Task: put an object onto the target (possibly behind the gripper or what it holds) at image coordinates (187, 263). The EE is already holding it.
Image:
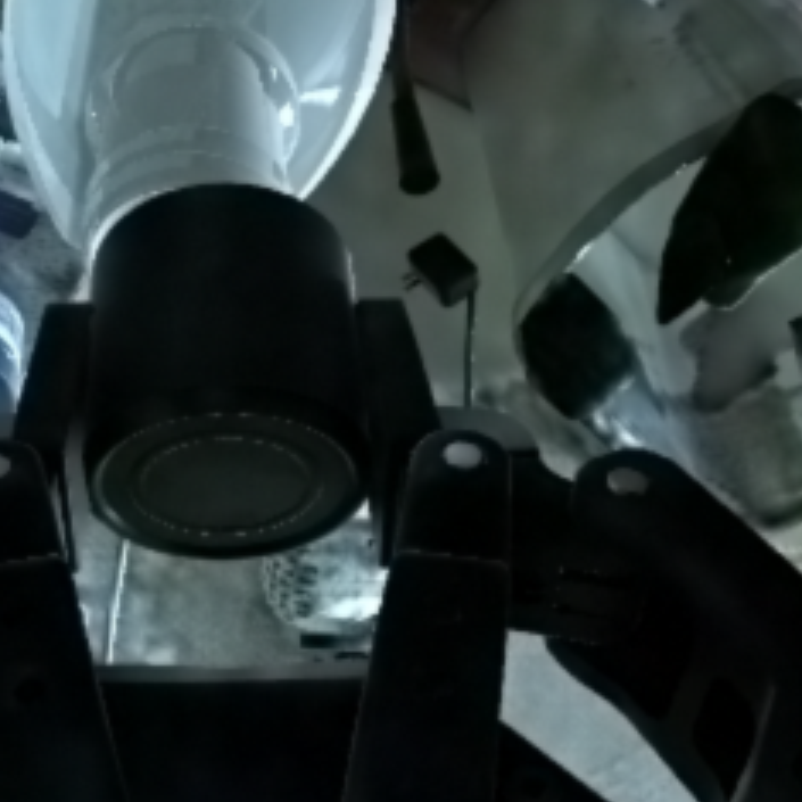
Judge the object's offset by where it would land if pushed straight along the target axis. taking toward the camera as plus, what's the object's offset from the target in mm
+1.7 mm

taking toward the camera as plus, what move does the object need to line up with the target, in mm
-1.7 mm

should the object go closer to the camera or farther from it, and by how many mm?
farther from the camera, 1.7 mm

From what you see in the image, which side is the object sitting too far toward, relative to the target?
The right

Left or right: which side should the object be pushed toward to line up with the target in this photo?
left
